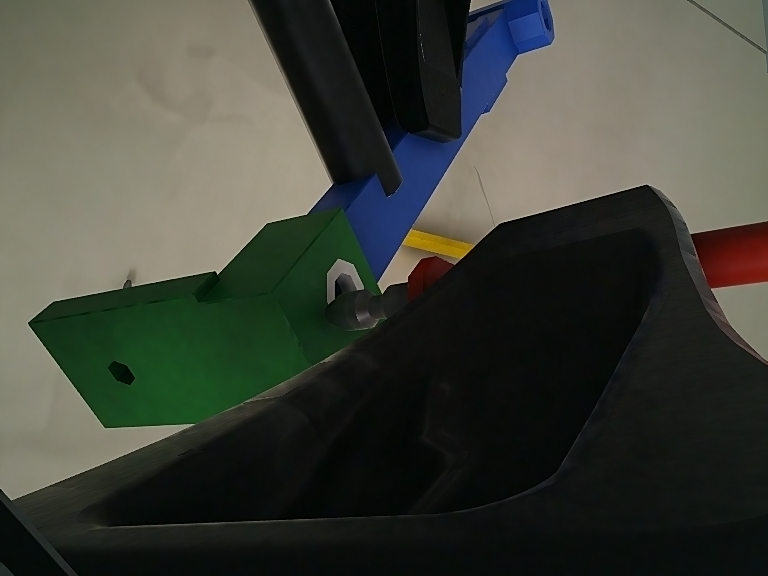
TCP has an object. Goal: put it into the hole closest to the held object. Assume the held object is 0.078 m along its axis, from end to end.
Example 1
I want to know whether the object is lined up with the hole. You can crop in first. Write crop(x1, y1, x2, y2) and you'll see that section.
crop(240, 240, 420, 420)
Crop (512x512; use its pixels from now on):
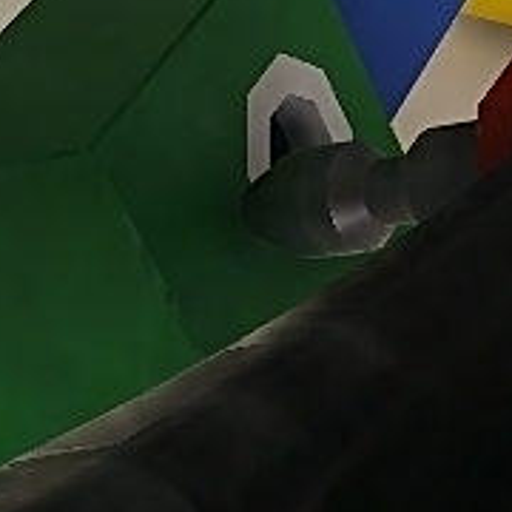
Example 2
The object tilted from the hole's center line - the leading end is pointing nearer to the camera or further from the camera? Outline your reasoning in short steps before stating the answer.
If it were straight, the object would be seen about 56° from end-on
It's seen about 49° from end-on
Its rear end leans 56 - 49 = 7° nearer to the camera, so its leading end points further from the camera
So: Further
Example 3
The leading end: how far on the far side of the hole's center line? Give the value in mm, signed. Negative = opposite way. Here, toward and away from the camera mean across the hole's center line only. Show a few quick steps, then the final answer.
Leading end at (257, 210), hole at (300, 152)
Gap along the axis ≈ 1.2 mm
Pushed straight in, it lands at (239, 213)
Its miss has a component of 68.9 px nearer to the camera
Scale that way ≈ 9.78 px/mm
Offset = 68.9 / 9.78 = 7.0 mm
So: -7.0
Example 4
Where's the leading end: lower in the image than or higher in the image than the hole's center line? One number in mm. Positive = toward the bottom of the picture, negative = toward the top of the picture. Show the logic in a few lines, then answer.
Leading end at (257, 210), hole at (300, 152)
Gap along the axis ≈ 1.2 mm
Pushed straight in, it lands at (239, 213)
Its miss has a component of 51.9 px toward the bottom of the picture
Scale that way ≈ 17.58 px/mm
Offset = 51.9 / 17.58 = 3.0 mm
So: 3.0
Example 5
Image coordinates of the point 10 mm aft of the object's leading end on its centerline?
(401, 190)
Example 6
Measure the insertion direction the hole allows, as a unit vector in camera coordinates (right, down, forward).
[-0.86, 0.12, 0.50]
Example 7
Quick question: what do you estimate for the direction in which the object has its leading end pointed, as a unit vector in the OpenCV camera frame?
[-0.80, 0.13, 0.59]
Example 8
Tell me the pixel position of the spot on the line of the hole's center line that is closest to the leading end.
(317, 149)
